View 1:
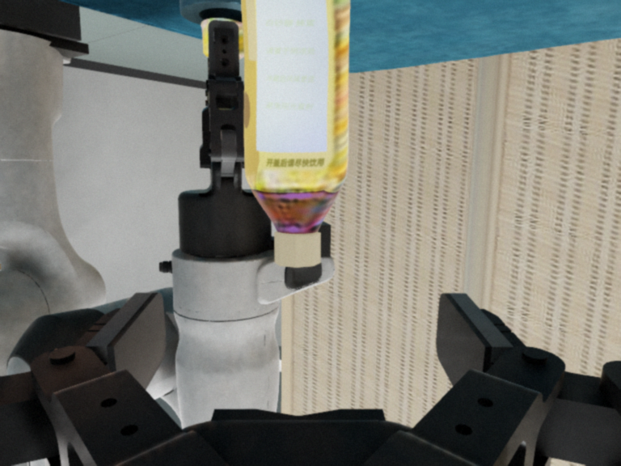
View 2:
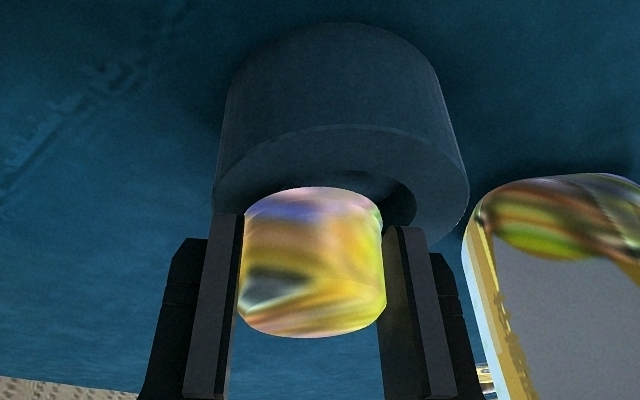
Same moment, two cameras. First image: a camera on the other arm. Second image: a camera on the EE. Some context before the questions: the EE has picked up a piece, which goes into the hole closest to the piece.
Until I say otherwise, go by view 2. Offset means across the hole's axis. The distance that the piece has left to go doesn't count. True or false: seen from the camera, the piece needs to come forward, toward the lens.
False
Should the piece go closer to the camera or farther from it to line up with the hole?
Farther
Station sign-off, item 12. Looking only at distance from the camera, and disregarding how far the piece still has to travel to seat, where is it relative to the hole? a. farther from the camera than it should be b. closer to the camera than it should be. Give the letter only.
b
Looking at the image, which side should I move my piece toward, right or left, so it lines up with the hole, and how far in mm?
Right, 7.4 mm
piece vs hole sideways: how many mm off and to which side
7.4 mm, left
